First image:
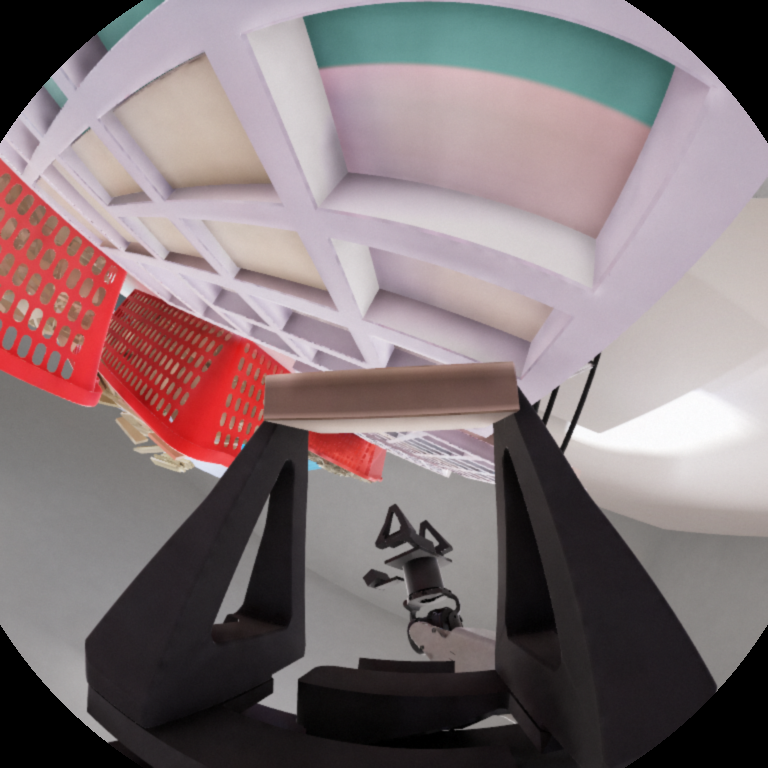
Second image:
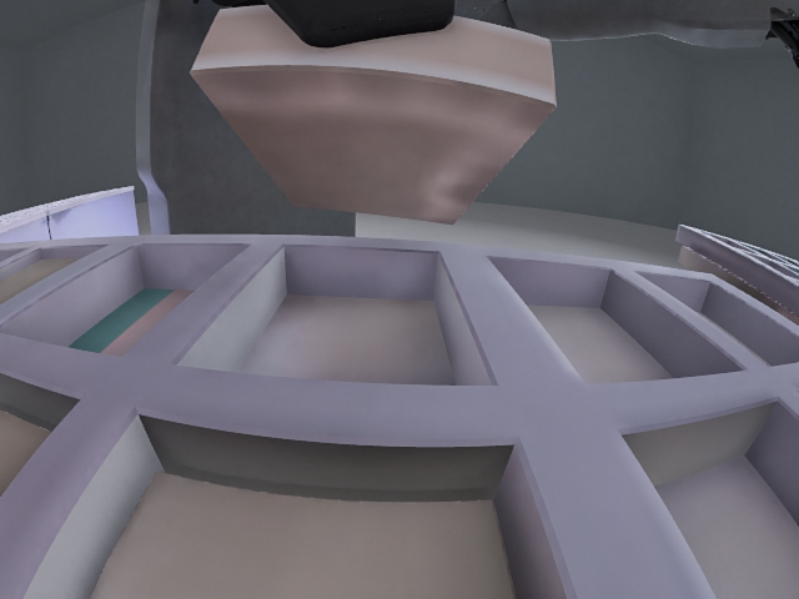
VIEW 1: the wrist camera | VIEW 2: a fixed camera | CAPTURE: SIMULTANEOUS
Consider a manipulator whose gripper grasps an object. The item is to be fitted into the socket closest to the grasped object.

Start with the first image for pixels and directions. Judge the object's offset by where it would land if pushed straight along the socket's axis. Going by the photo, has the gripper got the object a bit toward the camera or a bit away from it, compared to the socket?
A bit away from the camera, 4 mm.
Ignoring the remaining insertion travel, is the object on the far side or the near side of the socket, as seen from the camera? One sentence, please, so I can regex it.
It is on the far side.
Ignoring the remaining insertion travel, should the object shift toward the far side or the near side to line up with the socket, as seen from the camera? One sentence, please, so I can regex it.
It should shift toward the near side.
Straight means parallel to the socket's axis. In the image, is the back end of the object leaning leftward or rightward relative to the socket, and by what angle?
Rightward, 26°
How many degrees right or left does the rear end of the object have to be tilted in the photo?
26° left.
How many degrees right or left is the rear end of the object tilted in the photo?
26° right.
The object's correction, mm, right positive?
4 mm
